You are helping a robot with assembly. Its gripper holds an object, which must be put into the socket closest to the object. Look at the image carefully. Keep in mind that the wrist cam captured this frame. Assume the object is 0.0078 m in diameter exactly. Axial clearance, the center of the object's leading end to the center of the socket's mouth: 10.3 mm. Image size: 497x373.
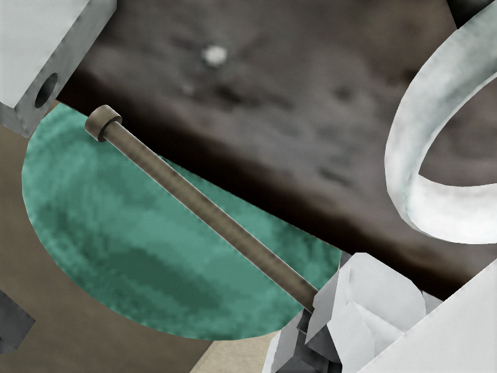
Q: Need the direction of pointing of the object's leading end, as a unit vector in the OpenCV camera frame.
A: [-0.77, -0.63, 0.12]
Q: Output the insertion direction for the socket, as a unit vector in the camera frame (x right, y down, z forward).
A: [-0.87, -0.48, -0.13]
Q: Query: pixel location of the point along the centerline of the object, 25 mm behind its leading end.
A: [176, 185]
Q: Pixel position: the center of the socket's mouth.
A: [46, 90]
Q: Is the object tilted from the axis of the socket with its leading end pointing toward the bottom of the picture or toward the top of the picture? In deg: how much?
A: 10.7 degrees up
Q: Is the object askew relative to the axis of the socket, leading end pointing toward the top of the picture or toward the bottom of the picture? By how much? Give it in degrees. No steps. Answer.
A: 10.7 degrees up
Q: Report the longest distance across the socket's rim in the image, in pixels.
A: 41
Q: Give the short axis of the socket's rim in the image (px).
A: 12
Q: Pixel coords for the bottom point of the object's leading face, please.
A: [86, 131]
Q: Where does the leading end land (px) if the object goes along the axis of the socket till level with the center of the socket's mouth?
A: [56, 95]
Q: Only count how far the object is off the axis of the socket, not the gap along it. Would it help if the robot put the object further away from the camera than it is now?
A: No
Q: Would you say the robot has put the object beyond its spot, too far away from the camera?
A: Yes
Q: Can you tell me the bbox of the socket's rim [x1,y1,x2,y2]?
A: [34, 72, 57, 108]
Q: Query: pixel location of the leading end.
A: [97, 118]
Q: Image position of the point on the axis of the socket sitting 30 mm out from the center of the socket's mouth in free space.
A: [170, 159]
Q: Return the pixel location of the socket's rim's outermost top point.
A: [56, 72]
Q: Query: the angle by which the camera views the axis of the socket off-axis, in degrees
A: 74.1
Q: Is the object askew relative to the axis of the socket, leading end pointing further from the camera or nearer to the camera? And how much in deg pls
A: 14.3 degrees further
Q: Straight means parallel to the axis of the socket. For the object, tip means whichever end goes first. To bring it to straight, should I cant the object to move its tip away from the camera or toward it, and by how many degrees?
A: Tip toward the camera, 14.3°
